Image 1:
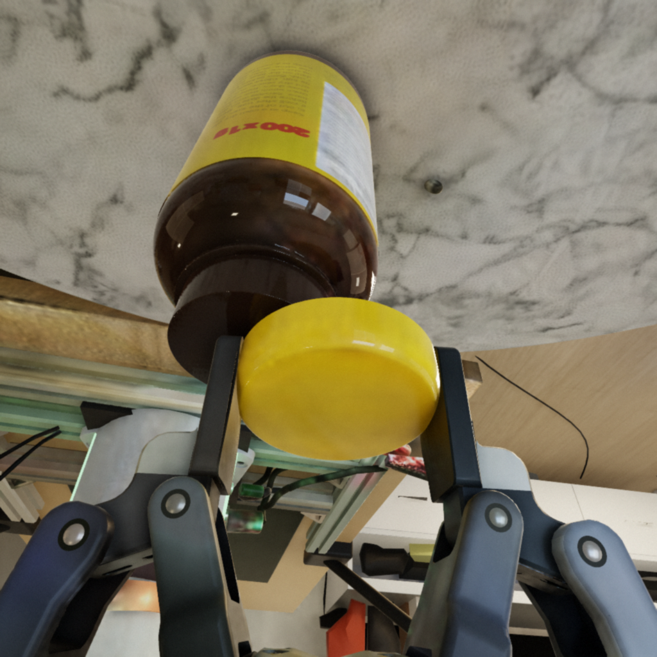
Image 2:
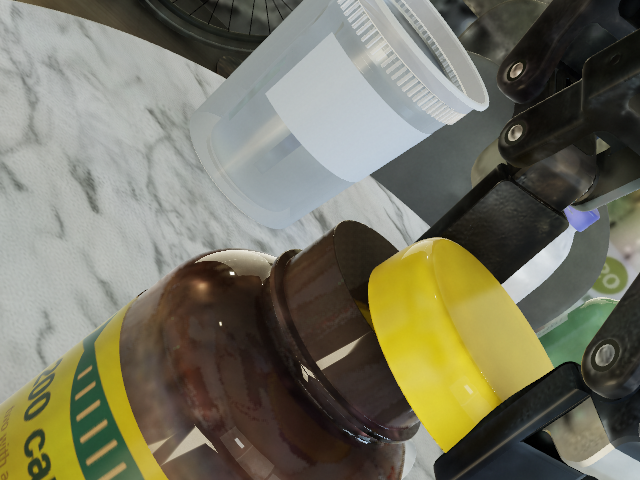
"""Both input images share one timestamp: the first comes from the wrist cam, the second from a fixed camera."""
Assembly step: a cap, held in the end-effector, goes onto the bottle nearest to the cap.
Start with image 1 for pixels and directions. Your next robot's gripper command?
Tilt the cap's rear end 2.2° away from the viewer, pivoting on its leading end. Move the cap 25.9 mm to the left and 3.5 mm away from the viewer. Then guide it straight on.
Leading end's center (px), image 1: (336, 369)
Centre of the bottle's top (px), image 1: (250, 352)
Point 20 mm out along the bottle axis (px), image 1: (238, 409)
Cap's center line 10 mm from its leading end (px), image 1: (336, 398)
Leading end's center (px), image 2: (448, 376)
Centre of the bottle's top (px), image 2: (402, 305)
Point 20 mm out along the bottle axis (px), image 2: (470, 258)
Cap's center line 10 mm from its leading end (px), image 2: (486, 353)
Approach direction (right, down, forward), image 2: [-0.74, 0.56, 0.37]
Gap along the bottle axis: 5.9 mm
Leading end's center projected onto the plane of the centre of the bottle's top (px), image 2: (426, 390)
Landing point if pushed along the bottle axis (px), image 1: (337, 354)
